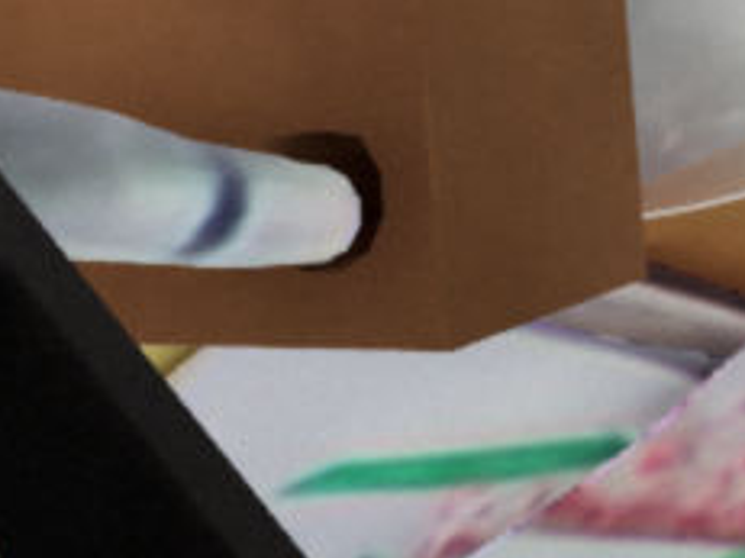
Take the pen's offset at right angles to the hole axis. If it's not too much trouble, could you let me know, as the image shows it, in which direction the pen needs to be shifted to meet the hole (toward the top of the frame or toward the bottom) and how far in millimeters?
Toward the top of the frame, 1.4 mm
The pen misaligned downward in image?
Yes
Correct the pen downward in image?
No
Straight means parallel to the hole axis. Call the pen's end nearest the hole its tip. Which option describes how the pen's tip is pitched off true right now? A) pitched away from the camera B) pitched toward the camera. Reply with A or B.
A
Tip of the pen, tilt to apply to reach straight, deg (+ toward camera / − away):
11°
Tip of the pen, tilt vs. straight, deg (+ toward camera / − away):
-11°
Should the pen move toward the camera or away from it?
away
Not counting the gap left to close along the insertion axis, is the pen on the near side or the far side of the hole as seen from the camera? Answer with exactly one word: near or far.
near
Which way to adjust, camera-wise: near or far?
Far.
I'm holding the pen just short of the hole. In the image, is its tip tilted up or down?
Down
